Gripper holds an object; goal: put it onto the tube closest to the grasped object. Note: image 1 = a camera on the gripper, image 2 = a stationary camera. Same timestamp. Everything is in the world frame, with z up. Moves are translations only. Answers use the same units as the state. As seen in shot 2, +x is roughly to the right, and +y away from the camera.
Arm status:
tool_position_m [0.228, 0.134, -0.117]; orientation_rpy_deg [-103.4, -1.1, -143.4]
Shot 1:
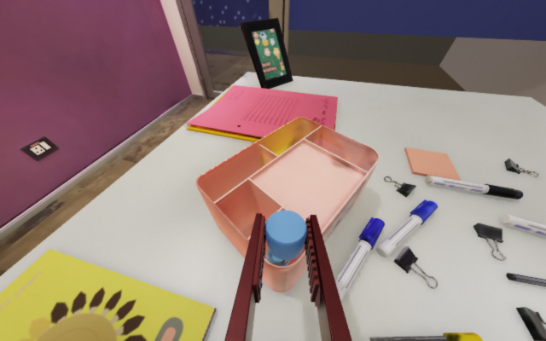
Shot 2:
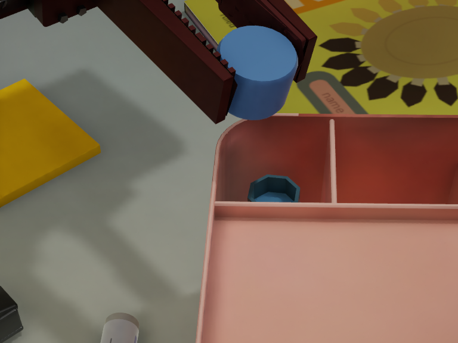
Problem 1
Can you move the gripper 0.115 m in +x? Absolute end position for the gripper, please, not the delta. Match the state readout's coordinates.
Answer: [0.343, 0.134, -0.117]
